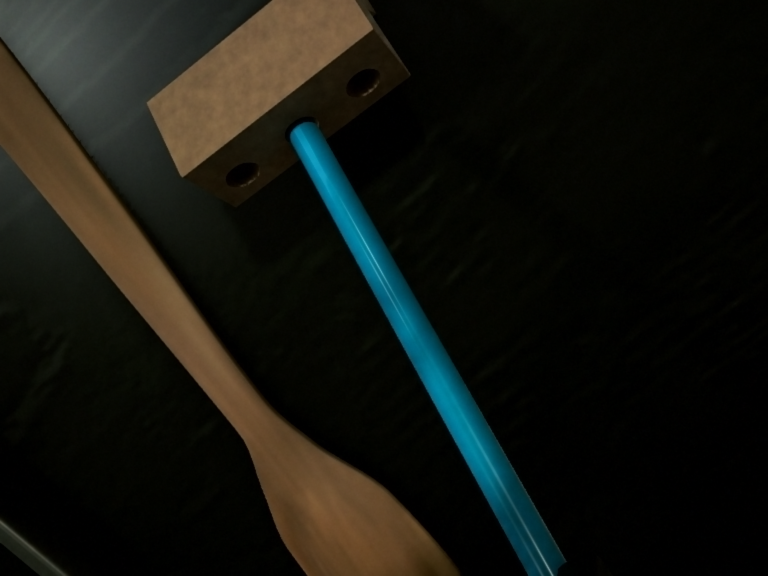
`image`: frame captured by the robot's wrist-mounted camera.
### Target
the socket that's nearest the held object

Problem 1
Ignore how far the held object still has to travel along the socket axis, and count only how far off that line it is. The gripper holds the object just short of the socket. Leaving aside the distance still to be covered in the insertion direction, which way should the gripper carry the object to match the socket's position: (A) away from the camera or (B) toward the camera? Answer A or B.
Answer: A

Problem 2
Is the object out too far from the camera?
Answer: No

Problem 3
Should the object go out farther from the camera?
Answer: Yes
